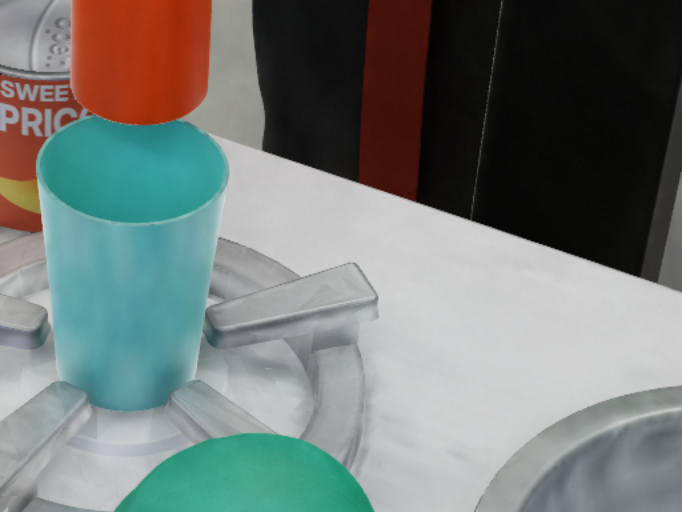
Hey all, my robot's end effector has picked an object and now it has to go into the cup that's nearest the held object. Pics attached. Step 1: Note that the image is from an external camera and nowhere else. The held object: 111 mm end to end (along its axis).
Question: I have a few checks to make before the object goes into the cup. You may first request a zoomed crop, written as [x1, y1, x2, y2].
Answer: [0, 0, 340, 340]
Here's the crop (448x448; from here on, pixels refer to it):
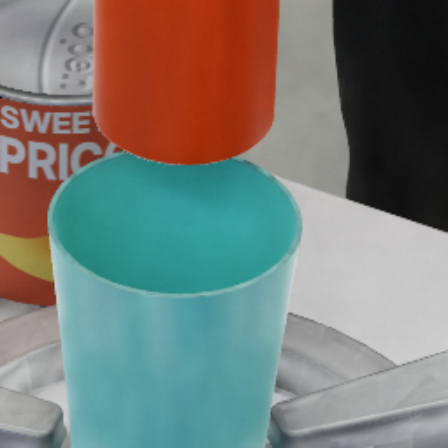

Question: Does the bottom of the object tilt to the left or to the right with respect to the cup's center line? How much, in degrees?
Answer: 0 deg

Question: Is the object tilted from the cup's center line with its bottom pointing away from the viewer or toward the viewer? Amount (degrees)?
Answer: away, 1 deg

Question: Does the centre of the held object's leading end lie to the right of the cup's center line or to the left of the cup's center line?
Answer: right

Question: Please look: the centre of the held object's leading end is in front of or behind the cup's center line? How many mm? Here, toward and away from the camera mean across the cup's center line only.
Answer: behind, 14 mm

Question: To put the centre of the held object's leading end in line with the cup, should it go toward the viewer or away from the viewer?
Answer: toward
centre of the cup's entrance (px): [175, 218]
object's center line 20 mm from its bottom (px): [186, 26]
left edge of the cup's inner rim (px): [53, 213]
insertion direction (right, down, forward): [-0.09, 0.78, 0.63]
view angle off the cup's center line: 53 deg
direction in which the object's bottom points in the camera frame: [-0.08, 0.77, 0.64]
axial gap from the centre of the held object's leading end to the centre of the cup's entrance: 15 mm
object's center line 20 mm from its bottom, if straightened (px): [186, 25]
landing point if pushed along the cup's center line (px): [181, 176]
